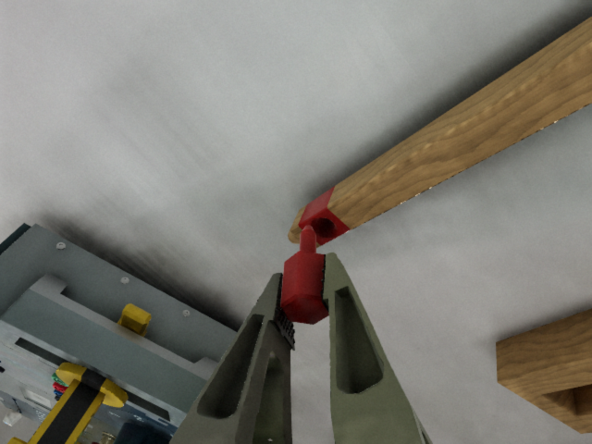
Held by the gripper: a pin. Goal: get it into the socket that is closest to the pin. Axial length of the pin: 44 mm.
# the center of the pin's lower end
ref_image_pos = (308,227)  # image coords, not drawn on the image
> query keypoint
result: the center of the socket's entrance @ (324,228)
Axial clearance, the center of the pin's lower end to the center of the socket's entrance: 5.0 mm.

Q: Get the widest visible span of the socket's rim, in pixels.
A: 25 px
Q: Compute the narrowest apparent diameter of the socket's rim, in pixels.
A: 17 px
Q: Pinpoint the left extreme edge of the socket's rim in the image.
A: (312,223)
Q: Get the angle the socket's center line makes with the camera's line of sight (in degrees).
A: 47 degrees
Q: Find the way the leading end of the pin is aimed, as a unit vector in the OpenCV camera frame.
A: [0.04, -0.67, 0.74]
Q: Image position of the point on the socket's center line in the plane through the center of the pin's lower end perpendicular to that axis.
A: (321,235)
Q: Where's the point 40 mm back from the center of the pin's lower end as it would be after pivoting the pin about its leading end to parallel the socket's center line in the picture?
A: (277,301)
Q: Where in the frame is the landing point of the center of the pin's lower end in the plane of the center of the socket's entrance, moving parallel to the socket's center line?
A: (311,219)
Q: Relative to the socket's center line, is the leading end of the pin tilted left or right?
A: left
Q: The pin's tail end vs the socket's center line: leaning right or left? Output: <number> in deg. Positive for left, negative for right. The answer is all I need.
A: -15
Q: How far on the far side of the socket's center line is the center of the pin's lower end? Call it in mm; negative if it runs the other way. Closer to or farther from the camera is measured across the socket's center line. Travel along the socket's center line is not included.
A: -2.1
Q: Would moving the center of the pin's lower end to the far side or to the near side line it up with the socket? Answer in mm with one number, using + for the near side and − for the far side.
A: -2.1
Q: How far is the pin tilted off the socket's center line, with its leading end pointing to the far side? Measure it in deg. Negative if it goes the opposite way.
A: 7
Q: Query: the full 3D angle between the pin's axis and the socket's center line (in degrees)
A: 16 degrees
